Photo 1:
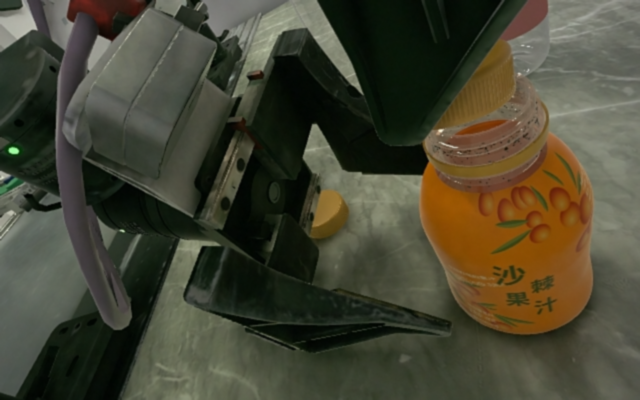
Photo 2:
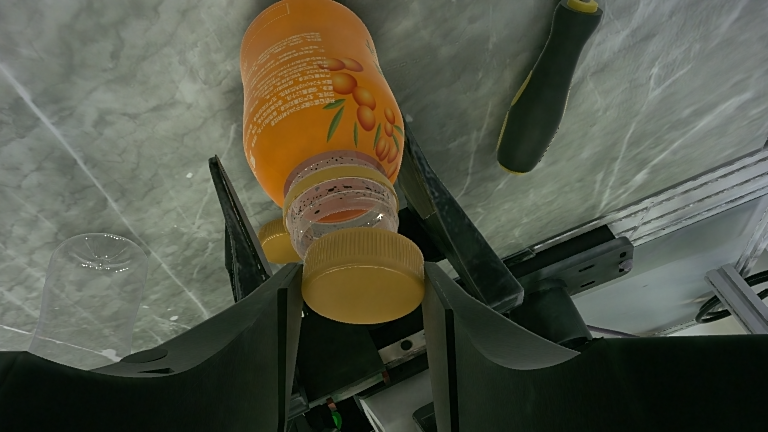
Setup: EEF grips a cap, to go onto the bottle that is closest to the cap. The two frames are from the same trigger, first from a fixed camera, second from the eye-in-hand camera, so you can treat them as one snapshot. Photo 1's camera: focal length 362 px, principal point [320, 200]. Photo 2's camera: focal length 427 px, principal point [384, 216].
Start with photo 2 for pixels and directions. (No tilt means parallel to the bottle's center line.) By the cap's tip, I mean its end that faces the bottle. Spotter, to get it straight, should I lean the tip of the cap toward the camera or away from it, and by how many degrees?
Toward the camera, 2°
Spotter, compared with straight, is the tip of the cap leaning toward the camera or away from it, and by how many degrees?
Away from the camera, 2°
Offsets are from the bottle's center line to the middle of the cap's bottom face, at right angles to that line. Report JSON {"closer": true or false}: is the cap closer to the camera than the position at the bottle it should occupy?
{"closer": false}
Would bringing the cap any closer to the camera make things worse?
No
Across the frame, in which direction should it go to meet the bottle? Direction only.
left
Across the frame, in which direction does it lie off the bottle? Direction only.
right
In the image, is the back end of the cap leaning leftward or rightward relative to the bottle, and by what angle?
Leftward, 12°
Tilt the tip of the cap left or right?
Left
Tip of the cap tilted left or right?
Right
